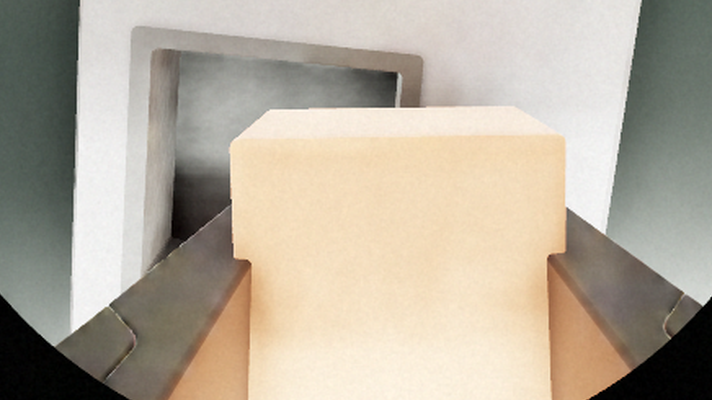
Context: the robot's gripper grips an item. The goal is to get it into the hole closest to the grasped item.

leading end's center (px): [395, 229]
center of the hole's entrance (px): [270, 179]
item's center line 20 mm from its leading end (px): [399, 265]
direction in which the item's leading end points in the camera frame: [-0.09, -0.12, 0.99]
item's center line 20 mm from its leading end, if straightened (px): [398, 280]
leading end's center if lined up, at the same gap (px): [263, 195]
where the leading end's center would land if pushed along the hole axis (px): [395, 212]

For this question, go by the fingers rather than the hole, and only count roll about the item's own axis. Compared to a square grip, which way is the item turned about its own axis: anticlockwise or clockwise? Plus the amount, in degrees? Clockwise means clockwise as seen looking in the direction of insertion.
anticlockwise, 1 deg

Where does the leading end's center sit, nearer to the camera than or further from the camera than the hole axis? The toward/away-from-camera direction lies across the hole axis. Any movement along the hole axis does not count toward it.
further

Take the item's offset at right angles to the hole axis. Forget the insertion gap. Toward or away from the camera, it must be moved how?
Toward the camera

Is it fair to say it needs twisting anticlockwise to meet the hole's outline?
No

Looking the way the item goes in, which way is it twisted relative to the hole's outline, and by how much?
Counterclockwise, 6°

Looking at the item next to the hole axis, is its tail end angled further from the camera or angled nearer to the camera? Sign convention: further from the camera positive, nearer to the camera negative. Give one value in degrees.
-6

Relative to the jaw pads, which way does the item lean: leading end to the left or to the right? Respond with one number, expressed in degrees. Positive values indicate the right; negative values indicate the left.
0
